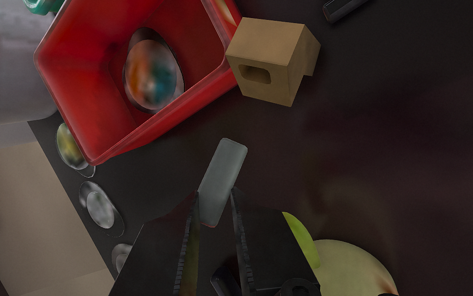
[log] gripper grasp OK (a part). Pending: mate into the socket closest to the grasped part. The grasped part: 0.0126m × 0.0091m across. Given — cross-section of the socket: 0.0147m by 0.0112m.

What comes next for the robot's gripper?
Swing the part's rear end 4° away from the camera, pivoting on its leading end. Turn it 19° counterclockwise, as seen from its rear end. Shift the part 4.3 mm left and 7.5 mm toward the camera. Then push it straight in.
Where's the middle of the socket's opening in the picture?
[254, 74]
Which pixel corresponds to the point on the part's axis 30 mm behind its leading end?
[207, 208]
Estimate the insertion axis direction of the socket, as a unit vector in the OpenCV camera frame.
[0.39, -0.90, 0.20]
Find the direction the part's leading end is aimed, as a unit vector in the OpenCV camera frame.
[0.38, -0.88, 0.28]
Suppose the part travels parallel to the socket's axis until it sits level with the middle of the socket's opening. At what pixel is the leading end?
[260, 86]
